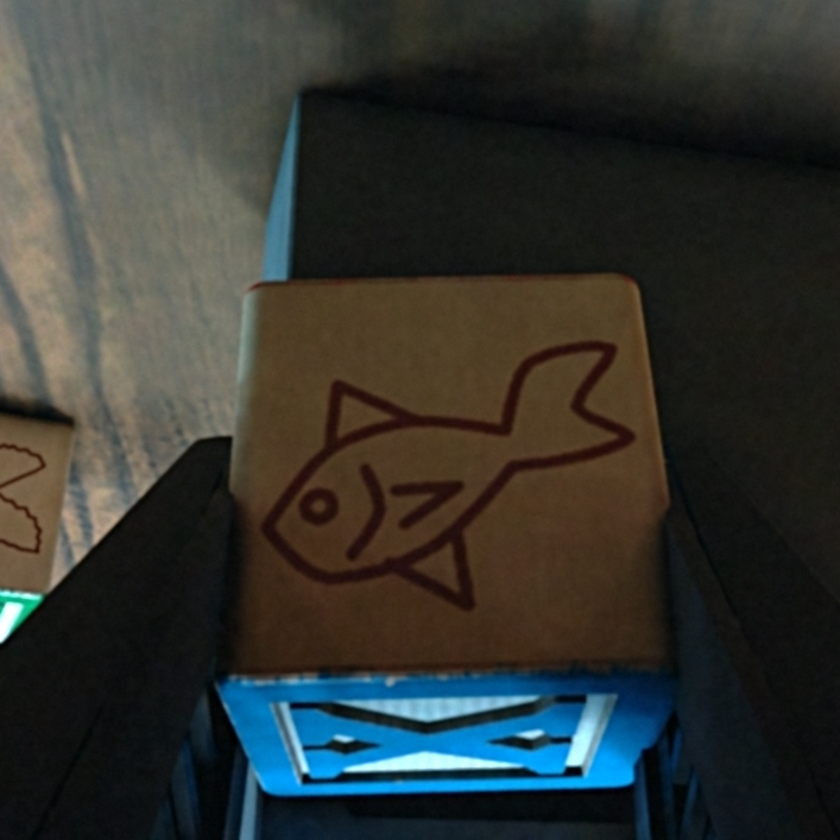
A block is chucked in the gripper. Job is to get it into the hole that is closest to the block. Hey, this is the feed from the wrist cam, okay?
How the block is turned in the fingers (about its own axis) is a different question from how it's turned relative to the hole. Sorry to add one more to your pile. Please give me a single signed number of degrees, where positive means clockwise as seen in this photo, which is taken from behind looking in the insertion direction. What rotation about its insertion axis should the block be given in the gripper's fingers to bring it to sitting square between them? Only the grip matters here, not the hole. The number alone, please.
2
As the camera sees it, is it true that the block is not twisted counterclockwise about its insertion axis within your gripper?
No
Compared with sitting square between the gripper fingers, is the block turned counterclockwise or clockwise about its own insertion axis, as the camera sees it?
Counterclockwise
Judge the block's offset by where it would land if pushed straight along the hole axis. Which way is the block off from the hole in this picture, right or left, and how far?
Left, 8 mm
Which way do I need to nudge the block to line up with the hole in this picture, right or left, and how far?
Right, 8 mm
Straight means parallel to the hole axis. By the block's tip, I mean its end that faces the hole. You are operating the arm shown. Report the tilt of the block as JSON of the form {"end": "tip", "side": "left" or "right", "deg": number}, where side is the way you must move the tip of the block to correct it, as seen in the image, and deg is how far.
{"end": "tip", "side": "left", "deg": 14}
